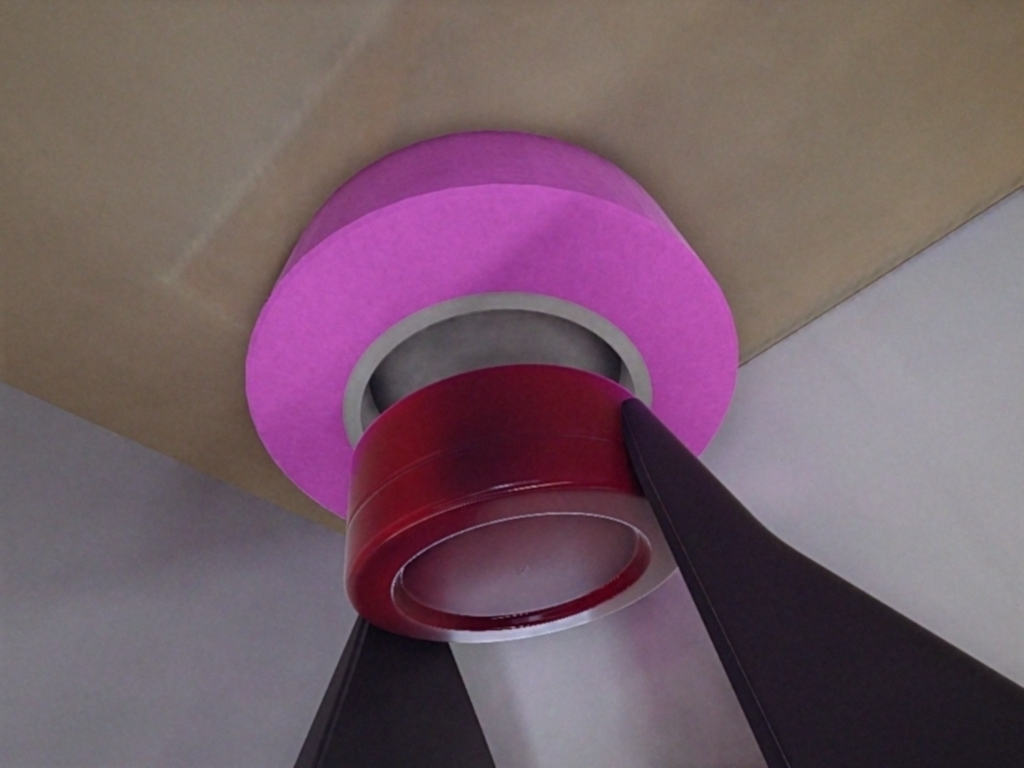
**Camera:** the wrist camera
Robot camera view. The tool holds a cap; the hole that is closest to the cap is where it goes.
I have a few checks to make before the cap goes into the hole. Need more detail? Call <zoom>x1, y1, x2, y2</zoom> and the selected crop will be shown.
<zoom>310, 220, 780, 690</zoom>
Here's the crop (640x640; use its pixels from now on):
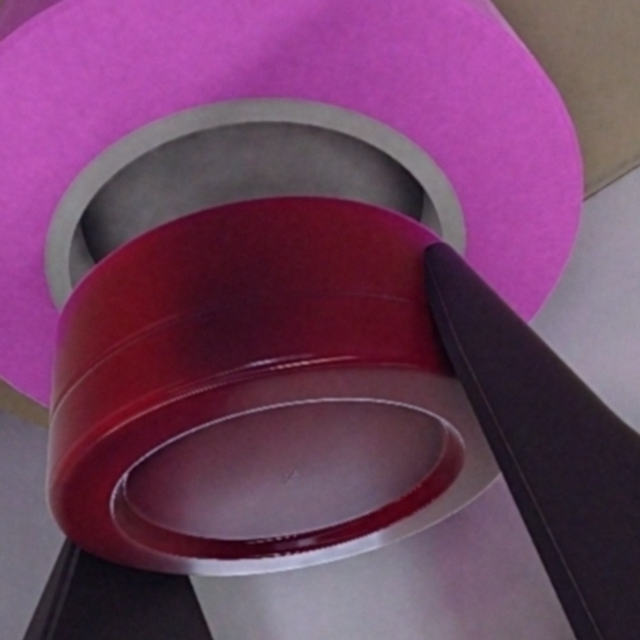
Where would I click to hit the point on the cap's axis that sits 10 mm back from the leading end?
[281, 425]
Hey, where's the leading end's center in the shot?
[267, 342]
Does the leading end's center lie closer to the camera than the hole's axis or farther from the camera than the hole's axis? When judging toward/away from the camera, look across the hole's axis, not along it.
closer
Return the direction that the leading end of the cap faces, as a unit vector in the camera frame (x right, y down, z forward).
[-0.15, -0.71, 0.69]
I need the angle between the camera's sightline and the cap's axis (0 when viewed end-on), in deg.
56
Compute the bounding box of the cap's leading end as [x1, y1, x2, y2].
[54, 192, 465, 441]
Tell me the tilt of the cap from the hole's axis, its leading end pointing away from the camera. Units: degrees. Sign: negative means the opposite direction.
-5
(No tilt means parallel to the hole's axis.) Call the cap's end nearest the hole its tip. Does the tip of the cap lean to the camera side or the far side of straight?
It leans to the camera side, by 5°.
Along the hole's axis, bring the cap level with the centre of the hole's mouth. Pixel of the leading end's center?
[260, 266]
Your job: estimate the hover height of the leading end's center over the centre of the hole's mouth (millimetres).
11.9
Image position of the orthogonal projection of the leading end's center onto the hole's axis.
[266, 354]
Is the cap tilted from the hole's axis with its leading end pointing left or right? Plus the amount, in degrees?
3 degrees left
